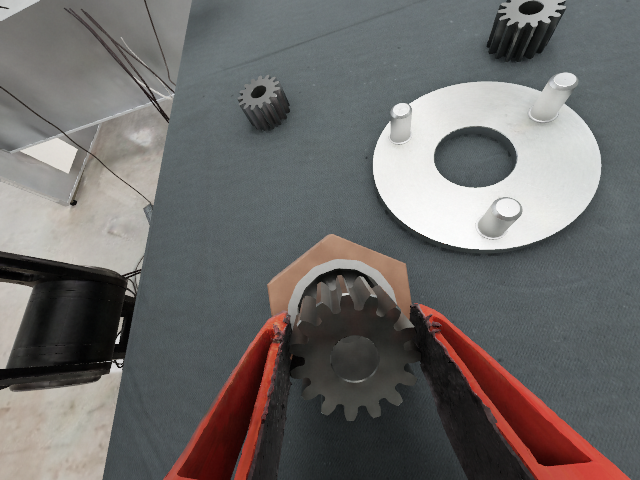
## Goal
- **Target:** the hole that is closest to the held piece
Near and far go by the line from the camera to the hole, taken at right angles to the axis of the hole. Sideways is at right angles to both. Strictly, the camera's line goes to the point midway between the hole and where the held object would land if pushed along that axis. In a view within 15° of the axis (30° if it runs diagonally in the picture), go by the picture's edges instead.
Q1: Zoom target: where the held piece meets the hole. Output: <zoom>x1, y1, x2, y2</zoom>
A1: <zoom>270, 240, 450, 420</zoom>
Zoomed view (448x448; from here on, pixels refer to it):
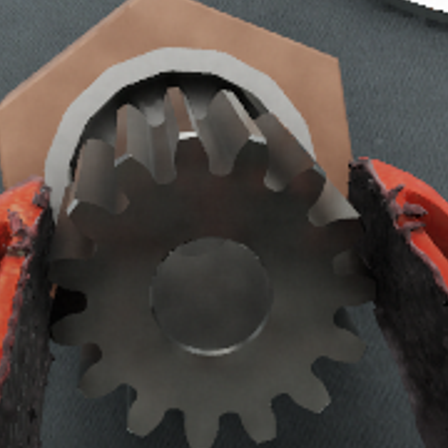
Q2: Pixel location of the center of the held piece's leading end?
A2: (191, 211)
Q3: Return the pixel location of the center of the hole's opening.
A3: (183, 185)
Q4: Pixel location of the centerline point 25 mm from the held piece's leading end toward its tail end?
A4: (210, 293)
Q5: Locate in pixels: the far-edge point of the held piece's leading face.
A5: (247, 320)
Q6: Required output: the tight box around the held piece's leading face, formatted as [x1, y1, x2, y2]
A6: [65, 86, 319, 332]
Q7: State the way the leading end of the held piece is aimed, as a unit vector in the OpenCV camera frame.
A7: [0.01, -0.09, 1.00]
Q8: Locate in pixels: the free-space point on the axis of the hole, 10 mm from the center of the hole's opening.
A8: (191, 202)
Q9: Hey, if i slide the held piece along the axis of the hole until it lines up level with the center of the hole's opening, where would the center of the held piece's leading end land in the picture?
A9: (180, 189)
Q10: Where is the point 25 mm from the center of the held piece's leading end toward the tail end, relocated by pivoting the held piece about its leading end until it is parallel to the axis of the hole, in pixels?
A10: (223, 275)
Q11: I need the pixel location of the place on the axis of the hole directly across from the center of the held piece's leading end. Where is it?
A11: (194, 207)
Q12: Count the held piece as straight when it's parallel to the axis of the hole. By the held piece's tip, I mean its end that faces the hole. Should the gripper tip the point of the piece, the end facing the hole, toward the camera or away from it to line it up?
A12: Away from it
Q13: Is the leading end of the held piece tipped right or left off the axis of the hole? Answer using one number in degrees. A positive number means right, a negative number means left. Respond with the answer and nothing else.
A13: 6
